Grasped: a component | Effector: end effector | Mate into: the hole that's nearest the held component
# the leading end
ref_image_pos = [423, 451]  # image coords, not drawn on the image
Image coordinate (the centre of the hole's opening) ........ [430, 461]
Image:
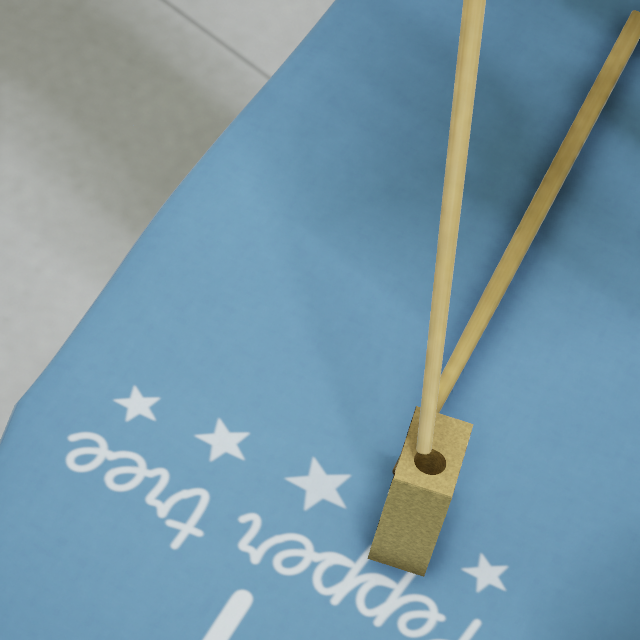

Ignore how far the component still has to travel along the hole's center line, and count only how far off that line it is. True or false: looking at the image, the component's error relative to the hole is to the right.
False

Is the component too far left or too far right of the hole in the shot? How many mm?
Left, 2.6 mm

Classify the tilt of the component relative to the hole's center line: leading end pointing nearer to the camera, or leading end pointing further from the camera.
nearer

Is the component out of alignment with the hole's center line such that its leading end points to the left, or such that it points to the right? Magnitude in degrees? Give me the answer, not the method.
right, 10 degrees

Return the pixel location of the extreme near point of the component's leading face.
[421, 455]

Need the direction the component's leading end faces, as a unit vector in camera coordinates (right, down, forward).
[-0.08, 0.89, 0.45]

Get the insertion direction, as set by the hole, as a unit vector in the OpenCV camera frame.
[-0.17, 0.64, 0.75]

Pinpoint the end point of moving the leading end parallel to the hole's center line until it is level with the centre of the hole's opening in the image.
[420, 461]
